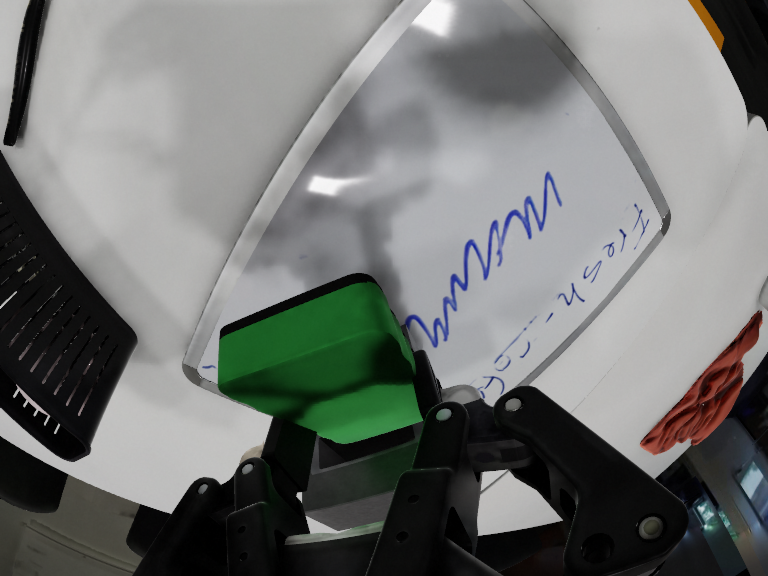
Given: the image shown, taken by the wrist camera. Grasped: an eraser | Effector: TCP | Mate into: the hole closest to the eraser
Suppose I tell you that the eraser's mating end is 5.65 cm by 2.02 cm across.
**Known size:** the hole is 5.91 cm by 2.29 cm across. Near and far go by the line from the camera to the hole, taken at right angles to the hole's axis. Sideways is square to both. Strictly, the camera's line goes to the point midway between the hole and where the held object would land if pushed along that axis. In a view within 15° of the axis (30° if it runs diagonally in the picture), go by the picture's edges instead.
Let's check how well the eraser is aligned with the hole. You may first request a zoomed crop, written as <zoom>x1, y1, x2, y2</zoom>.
<zoom>170, 160, 540, 530</zoom>
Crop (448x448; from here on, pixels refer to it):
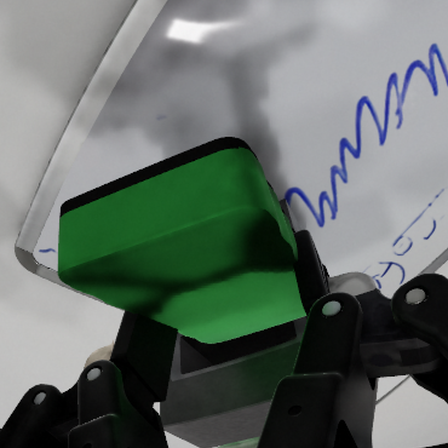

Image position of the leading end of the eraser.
[262, 308]

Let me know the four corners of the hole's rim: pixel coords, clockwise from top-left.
[179, 336], [288, 297], [297, 337], [180, 375]

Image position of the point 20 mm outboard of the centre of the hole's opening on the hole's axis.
[213, 317]

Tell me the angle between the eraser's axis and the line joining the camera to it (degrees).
20.1

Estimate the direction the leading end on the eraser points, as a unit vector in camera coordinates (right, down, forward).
[0.28, 0.54, 0.80]

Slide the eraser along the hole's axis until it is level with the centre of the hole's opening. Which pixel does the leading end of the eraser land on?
[271, 318]

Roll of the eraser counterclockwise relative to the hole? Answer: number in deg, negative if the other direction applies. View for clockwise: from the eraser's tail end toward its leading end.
-0.8

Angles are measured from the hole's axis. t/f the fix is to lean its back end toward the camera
false

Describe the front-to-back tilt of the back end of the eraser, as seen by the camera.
Leaning toward the camera

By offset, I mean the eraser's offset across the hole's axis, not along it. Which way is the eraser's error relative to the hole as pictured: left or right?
Right

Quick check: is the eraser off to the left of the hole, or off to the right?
It's off to the right.

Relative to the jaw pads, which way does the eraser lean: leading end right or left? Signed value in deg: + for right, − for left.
-0.2
